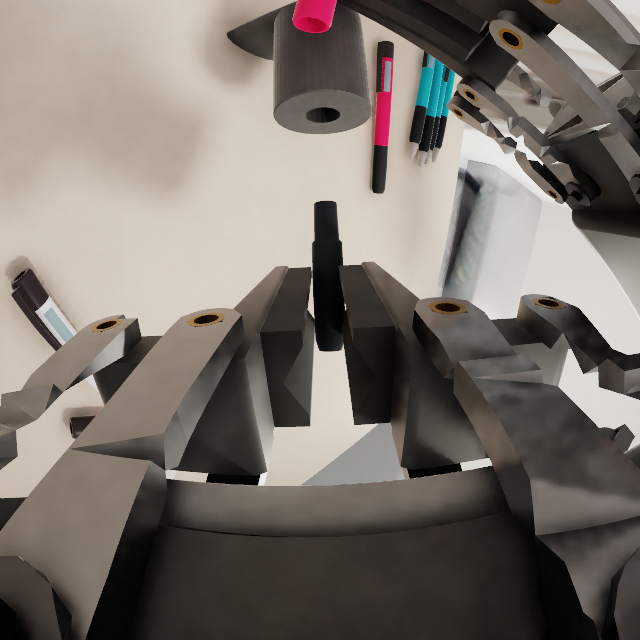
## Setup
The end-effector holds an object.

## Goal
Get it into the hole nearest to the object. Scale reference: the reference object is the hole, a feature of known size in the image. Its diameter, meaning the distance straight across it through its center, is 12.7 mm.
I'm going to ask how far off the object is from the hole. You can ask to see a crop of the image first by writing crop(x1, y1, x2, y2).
crop(200, 40, 500, 340)
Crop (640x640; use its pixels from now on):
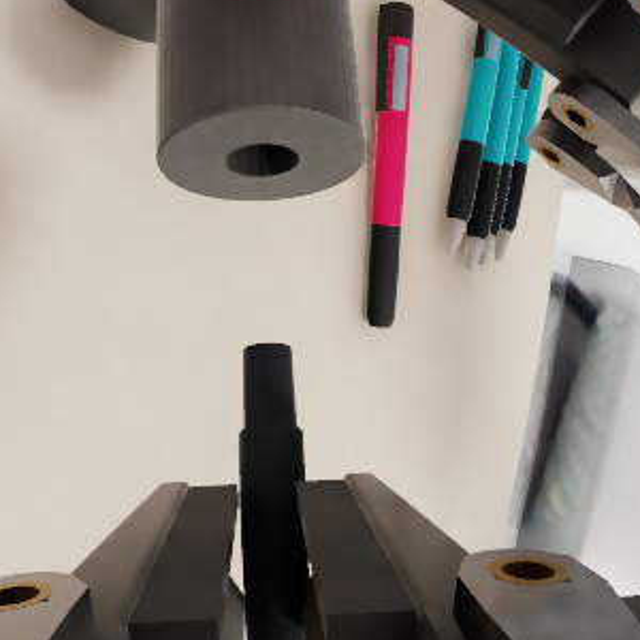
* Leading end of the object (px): (267, 349)
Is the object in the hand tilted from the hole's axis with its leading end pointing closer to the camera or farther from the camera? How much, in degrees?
5° farther
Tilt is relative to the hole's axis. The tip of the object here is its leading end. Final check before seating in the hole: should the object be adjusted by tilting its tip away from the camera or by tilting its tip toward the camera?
It should be adjusted by tilting its tip 5° toward the camera.
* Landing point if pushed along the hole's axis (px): (258, 162)
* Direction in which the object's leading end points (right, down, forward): [-0.04, -1.00, -0.05]
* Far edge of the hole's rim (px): (262, 176)
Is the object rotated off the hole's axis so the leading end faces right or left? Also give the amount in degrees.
0°
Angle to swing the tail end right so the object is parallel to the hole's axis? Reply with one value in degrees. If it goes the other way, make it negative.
0
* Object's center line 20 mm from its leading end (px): (272, 469)
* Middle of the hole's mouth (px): (261, 160)
